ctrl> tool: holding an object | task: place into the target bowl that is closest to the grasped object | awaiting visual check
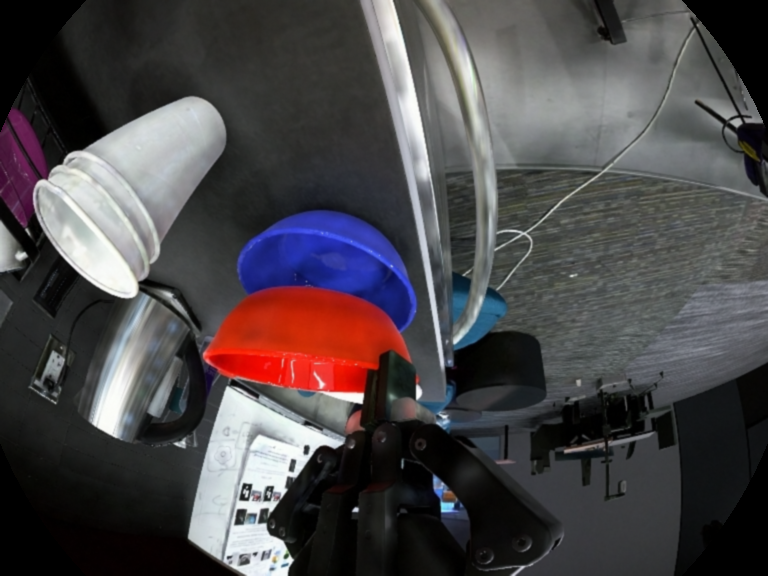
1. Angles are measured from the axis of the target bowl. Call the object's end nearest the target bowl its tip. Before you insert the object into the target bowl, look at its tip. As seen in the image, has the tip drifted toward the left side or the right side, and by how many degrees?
The left side, 10 degrees
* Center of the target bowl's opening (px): (322,300)
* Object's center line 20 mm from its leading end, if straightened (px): (308,342)

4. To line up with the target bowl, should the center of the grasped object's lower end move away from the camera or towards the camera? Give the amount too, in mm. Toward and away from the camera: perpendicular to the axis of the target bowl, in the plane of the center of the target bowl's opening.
6.3 mm away

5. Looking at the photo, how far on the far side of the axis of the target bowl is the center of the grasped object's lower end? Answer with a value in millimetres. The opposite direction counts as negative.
-6.3
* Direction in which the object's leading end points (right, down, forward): [0.02, -0.89, 0.45]
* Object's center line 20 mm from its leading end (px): (313,345)
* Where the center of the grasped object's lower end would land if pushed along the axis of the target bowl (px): (322,296)
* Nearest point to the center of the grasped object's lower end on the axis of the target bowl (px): (315,321)
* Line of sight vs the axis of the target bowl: 59 deg

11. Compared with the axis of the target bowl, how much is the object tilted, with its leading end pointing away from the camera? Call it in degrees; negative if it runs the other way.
-7

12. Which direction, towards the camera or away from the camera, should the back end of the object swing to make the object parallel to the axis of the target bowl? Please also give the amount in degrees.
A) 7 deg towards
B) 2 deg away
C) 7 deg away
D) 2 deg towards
A
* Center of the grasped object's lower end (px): (316,317)
